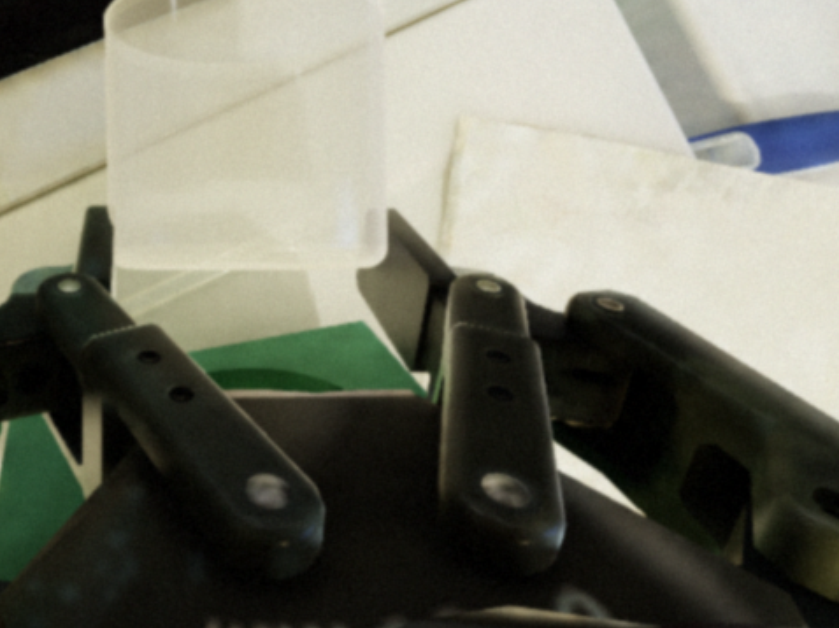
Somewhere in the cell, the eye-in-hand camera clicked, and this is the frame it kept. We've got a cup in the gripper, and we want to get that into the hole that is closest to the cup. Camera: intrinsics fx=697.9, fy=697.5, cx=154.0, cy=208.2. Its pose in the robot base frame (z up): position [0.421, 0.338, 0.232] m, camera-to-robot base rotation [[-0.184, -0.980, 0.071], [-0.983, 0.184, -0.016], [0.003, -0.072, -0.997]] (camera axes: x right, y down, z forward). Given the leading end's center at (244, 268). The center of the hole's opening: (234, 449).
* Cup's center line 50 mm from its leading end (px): (241, 54)
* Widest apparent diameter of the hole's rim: 315 px
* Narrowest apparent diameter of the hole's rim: 203 px
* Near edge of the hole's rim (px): (245, 572)
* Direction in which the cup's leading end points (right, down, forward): [0.00, 0.99, -0.10]
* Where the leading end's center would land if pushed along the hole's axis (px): (260, 401)

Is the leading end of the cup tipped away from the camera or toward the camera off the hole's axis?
Toward

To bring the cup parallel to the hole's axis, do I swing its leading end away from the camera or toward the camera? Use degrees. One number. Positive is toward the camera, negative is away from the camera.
-24

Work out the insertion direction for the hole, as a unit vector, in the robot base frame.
[-0.93, 0.03, -0.36]

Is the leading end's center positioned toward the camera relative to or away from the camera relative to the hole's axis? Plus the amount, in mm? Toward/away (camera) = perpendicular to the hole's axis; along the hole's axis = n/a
Away, 17.5 mm

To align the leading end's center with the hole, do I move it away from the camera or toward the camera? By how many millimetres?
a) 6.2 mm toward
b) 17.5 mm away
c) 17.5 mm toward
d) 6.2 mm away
c

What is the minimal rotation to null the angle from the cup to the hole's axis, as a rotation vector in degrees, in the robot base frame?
[-4, -23, 9]

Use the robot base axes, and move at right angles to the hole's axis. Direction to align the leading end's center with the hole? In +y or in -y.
+y

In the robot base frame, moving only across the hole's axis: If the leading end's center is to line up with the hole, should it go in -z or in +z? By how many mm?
+z, 15.4 mm

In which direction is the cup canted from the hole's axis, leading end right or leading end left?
Left

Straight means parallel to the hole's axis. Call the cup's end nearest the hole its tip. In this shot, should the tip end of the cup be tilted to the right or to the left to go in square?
It should be tilted to the right.
